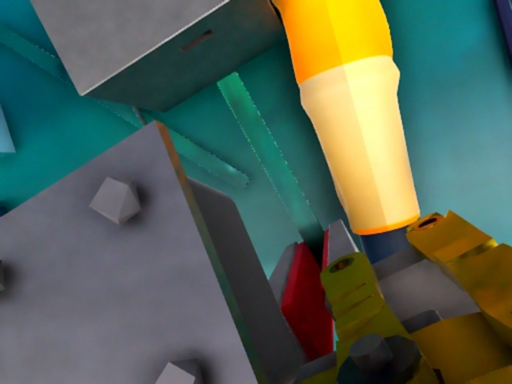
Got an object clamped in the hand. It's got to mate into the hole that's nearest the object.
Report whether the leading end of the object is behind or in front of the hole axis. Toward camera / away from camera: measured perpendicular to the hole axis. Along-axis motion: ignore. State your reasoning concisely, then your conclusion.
Leading end at (226, 77), hole at (196, 41)
Gap along the axis ≈ 15.7 mm
Pushed straight in, it lands at (206, 38)
Its miss has a component of 2.0 px away from the viewer
Scale that way ≈ 1.01 px/mm
Offset = 2.0 / 1.01 = 2.0 mm
So: behind
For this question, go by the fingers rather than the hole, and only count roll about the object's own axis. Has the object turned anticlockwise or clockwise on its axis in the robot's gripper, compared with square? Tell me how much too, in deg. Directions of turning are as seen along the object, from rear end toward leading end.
clockwise, 5°
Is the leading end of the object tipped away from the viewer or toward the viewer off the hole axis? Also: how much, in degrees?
0°
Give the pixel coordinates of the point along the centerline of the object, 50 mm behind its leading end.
(293, 199)
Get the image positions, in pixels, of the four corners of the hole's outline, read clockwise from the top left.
(177, 49), (209, 29), (215, 34), (184, 53)
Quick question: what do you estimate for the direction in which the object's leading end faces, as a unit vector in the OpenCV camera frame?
[-0.48, -0.88, 0.02]
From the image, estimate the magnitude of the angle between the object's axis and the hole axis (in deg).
1°
